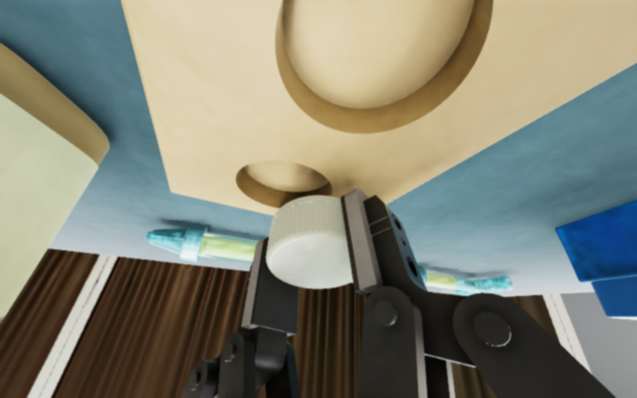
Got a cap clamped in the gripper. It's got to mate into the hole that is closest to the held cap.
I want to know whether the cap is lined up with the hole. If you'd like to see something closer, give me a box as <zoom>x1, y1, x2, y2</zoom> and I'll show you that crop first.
<zoom>150, 90, 420, 360</zoom>
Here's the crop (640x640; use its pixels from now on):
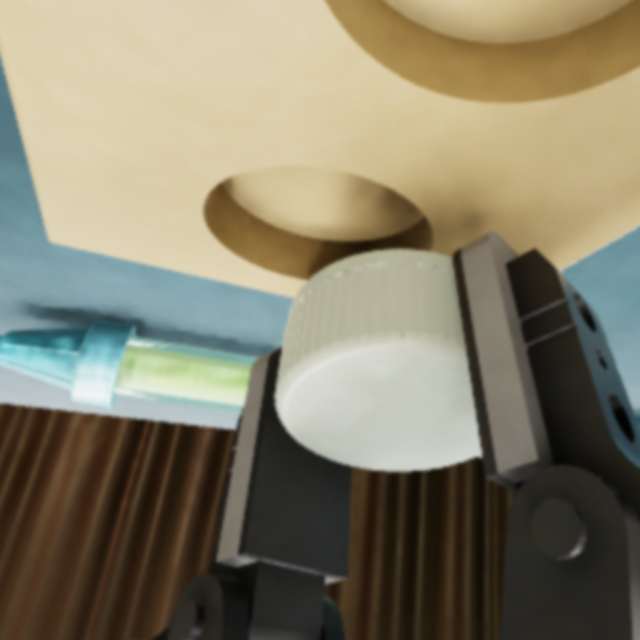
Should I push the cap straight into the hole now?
Not yet. Tilt the cap's back end 19 degrees away from the viewer, pivoting on its leading end. Shift the cap 16.9 mm to the left and 3.5 mm toward the viewer. Then slide it straight in.
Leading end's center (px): (399, 329)
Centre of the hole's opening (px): (320, 235)
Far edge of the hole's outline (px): (322, 282)
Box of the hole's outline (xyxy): [203, 165, 433, 283]
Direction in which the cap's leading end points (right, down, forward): [0.00, -0.69, 0.73]
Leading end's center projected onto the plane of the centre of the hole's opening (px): (404, 253)
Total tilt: 19 degrees
